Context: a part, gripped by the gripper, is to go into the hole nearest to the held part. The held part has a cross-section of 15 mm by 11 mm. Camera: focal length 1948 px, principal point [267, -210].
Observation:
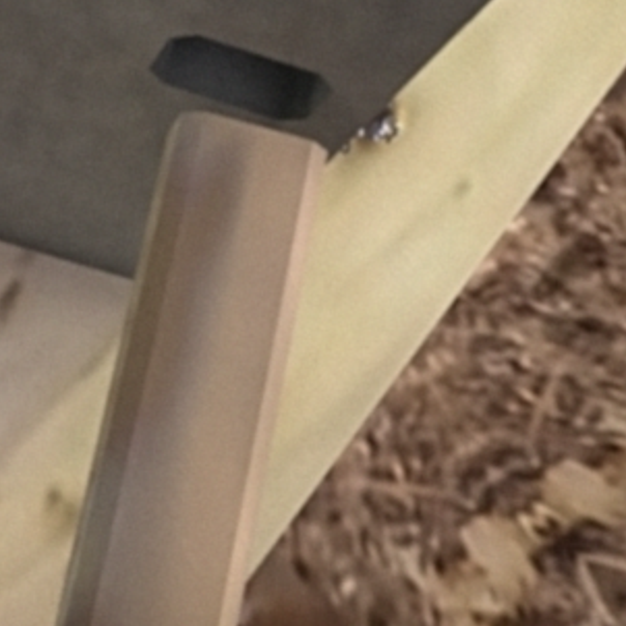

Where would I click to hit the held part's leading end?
[247, 141]

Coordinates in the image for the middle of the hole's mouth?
[240, 79]

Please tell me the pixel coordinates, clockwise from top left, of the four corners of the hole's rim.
[176, 27], [342, 81], [299, 127], [142, 77]

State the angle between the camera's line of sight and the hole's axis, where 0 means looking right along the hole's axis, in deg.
65

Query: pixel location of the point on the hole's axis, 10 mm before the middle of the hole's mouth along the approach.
[219, 169]

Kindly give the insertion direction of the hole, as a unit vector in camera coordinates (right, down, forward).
[0.19, -0.81, 0.55]

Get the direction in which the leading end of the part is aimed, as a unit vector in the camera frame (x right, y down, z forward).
[0.20, -0.86, 0.47]

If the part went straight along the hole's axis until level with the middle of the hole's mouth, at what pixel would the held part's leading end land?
[259, 83]

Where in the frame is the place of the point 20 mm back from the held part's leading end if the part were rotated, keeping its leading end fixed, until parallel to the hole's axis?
[205, 335]

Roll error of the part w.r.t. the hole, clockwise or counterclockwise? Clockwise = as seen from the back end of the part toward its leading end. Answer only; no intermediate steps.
Counterclockwise

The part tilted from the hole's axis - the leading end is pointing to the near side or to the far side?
Near side

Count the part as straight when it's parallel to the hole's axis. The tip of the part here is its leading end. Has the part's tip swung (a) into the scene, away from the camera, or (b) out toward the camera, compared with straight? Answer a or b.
b

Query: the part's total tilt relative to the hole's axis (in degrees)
5
